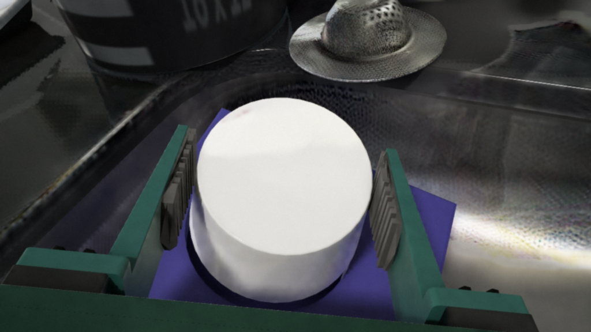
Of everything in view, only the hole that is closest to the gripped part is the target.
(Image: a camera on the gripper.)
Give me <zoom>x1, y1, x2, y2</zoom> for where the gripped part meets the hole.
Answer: <zoom>130, 12, 450, 332</zoom>
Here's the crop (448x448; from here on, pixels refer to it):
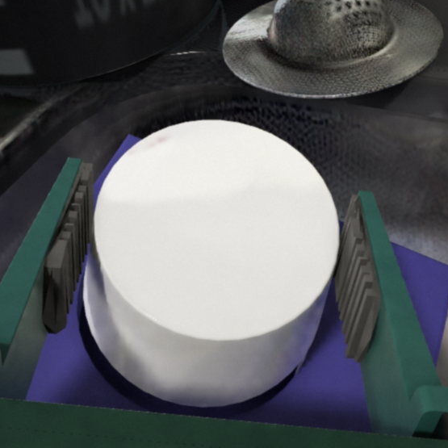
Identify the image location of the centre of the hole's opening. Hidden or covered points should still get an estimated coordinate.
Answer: [198, 302]
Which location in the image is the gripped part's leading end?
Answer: [205, 286]
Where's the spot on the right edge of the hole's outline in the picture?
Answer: [313, 329]
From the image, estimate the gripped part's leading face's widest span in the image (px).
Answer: 238 px
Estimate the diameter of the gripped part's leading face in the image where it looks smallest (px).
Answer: 222 px
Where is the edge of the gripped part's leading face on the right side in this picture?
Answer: [320, 313]
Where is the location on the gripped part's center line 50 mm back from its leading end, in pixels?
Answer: [219, 219]
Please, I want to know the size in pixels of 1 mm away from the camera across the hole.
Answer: 2.5
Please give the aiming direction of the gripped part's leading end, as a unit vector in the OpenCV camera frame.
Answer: [-0.12, 0.46, 0.88]
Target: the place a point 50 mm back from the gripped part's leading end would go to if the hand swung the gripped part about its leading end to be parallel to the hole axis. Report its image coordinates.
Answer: [225, 201]
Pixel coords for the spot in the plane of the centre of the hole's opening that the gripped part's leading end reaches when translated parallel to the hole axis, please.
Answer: [201, 302]
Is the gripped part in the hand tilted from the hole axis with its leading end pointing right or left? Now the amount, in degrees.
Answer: Right, 1 degree
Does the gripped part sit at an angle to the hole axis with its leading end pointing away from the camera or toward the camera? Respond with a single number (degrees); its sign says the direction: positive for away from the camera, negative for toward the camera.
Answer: 7
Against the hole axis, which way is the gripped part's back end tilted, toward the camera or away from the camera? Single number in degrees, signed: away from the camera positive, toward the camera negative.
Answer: -7
